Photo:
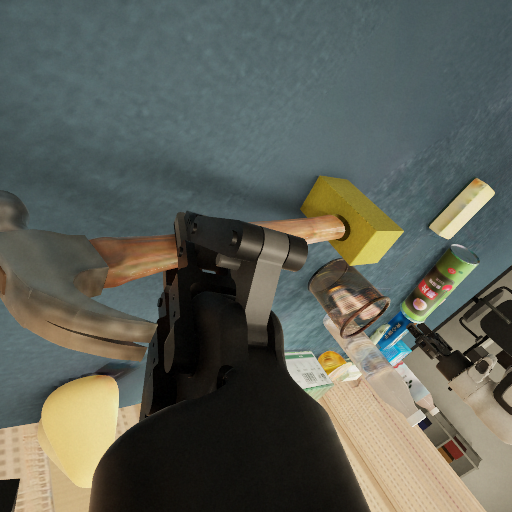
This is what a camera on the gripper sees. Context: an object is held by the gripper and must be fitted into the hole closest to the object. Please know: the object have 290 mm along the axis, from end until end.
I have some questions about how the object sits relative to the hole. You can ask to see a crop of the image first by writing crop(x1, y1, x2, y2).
crop(260, 140, 410, 290)
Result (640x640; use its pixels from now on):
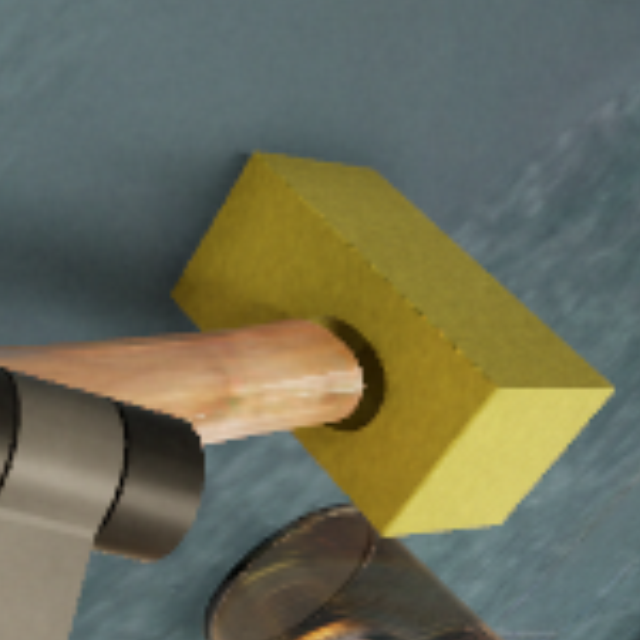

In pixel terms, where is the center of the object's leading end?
(313, 369)

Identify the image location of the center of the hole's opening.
(334, 373)

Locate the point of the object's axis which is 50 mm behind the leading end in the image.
(214, 385)

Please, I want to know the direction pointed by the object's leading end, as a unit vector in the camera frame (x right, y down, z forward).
[0.62, -0.14, 0.77]

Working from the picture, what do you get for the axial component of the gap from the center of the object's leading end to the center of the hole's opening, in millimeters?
7 mm

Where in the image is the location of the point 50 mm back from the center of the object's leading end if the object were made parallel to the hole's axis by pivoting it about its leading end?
(170, 368)

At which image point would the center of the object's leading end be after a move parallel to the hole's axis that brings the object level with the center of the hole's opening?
(332, 369)

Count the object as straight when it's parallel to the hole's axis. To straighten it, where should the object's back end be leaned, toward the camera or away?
It should be leaned away from the camera.

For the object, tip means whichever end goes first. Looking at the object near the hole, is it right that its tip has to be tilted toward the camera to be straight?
Yes

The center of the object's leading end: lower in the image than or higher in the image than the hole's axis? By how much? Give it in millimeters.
Higher, 1 mm
